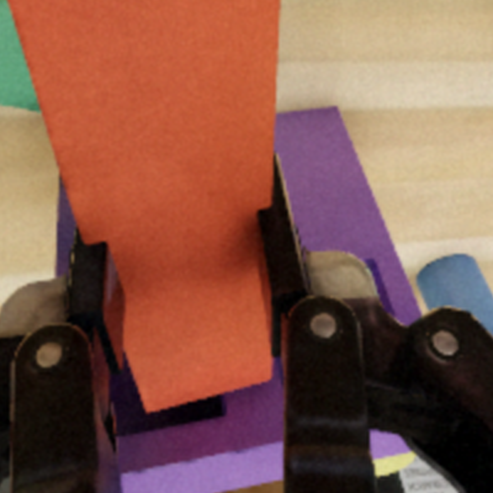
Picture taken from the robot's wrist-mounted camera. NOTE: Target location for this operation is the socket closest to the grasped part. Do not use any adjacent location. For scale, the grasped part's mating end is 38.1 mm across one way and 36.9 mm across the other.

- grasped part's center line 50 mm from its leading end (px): (185, 244)
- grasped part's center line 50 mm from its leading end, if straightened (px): (191, 239)
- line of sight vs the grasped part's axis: 25°
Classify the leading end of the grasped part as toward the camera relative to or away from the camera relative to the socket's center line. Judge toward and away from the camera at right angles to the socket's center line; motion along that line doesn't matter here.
away
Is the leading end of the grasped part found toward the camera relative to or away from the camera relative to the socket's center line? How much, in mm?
away, 3 mm
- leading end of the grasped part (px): (198, 334)
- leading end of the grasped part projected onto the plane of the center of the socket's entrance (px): (198, 335)
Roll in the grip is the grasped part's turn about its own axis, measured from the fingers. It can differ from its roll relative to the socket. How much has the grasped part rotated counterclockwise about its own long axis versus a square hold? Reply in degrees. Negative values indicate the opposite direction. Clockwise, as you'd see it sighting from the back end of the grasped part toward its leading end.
7
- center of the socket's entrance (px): (151, 356)
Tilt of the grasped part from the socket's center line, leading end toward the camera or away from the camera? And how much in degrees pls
away, 1°
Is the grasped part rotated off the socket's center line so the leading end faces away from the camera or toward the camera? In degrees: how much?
away, 1°
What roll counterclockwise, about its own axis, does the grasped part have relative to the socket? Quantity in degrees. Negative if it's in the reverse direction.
3
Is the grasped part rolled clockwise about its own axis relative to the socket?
no
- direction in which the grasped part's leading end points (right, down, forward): [0.00, 0.71, 0.70]
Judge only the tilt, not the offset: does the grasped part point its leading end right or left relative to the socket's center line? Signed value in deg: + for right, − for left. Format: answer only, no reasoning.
2
